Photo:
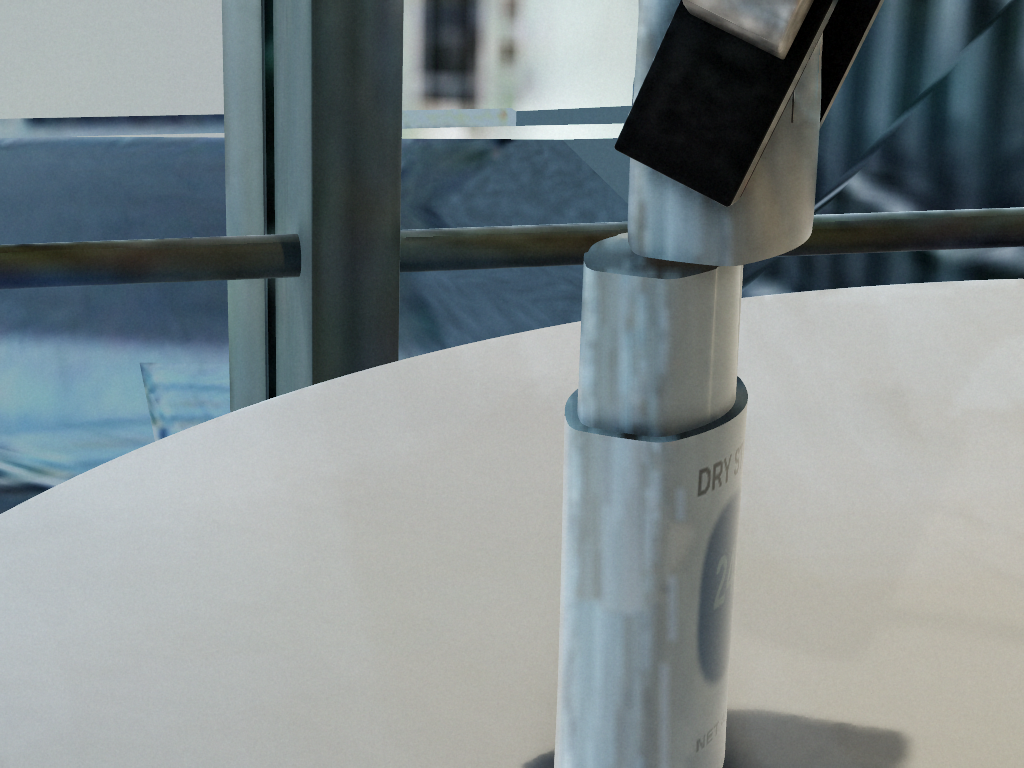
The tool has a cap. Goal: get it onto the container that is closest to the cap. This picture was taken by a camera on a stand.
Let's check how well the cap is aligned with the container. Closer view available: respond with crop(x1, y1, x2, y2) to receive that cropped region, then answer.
crop(510, 70, 990, 550)
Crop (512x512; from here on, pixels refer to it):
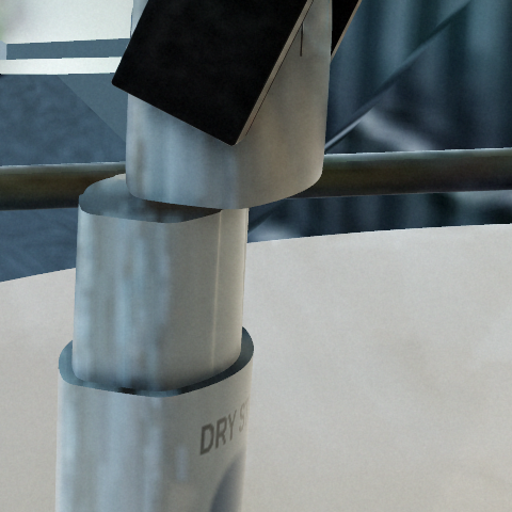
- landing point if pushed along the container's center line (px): [224, 187]
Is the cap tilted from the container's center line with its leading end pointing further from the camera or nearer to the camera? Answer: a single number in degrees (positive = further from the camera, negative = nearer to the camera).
1
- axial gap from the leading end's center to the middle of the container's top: 2.3 mm
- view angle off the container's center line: 77 degrees
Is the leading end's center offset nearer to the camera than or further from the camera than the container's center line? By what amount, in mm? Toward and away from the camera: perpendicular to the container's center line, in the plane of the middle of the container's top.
5.5 mm further
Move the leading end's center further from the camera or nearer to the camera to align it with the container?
nearer
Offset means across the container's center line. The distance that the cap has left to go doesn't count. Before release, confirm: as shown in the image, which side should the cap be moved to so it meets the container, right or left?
Left
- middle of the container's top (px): [165, 192]
